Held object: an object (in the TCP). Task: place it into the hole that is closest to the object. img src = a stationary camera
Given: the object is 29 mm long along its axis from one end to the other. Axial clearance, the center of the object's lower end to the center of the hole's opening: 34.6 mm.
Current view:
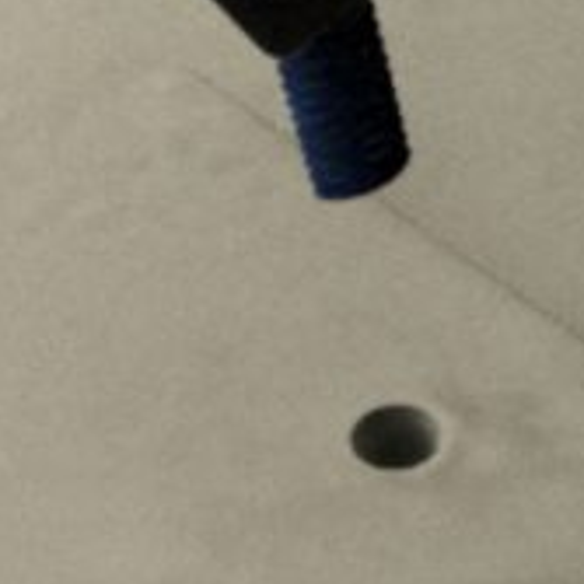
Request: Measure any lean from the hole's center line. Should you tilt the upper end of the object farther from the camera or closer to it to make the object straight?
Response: closer

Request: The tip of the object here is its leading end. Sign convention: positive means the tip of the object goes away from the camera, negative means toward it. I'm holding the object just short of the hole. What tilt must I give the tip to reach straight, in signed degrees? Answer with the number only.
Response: 10

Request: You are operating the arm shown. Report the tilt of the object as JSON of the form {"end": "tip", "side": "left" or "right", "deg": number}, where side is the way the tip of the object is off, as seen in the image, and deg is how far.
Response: {"end": "tip", "side": "right", "deg": 12}

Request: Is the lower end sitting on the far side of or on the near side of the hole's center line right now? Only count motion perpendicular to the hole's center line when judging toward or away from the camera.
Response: Near side

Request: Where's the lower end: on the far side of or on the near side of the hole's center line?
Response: Near side

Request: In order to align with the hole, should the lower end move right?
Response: Yes

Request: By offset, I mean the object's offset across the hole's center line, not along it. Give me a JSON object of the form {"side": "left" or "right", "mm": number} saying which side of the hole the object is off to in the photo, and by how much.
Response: {"side": "left", "mm": 2}
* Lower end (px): [361, 173]
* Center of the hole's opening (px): [396, 436]
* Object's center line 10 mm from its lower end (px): [329, 54]
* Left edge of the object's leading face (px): [311, 188]
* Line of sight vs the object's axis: 65 degrees
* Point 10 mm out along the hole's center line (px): [395, 362]
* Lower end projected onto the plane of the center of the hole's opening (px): [372, 468]
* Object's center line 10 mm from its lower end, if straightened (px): [357, 59]
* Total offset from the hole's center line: 5 mm
